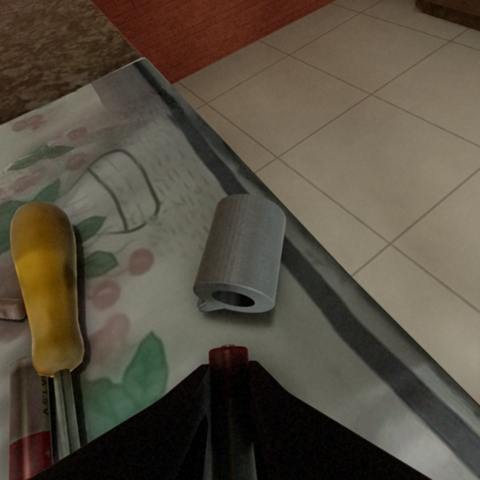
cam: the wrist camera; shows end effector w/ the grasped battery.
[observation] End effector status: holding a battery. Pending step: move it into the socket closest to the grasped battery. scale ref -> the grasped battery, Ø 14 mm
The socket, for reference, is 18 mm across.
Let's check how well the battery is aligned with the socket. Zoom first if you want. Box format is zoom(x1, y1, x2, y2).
zoom(80, 210, 350, 480)
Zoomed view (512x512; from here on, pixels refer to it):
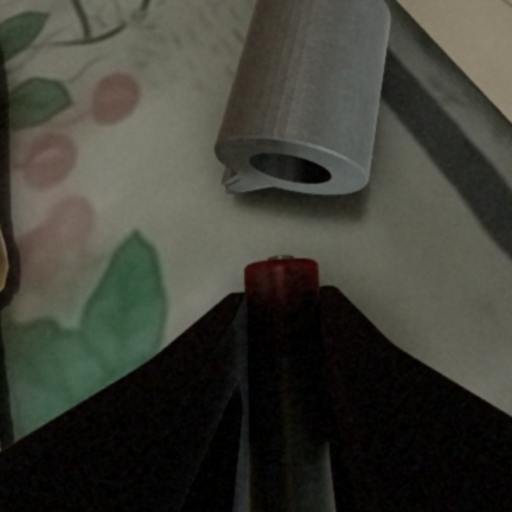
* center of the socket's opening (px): (289, 169)
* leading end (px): (280, 256)
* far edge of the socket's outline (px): (287, 181)
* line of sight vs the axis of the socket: 72.8°
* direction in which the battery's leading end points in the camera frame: [-0.07, -0.89, 0.46]
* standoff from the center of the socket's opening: 18.5 mm
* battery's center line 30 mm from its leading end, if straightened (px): (242, 445)
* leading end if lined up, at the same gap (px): (271, 258)
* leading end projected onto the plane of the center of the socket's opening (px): (299, 164)
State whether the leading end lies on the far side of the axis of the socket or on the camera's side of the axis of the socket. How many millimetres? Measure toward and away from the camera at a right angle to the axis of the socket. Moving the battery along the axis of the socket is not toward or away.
camera's side, 4.7 mm
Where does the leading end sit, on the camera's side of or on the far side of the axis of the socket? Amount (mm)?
camera's side, 4.7 mm
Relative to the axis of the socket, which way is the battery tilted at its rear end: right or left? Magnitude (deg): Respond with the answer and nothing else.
right, 15.2°
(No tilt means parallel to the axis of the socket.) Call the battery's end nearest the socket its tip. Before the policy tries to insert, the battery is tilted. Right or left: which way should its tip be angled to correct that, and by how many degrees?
Right, 15.2 degrees
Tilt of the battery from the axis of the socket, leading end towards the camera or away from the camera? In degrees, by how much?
towards, 1.1°
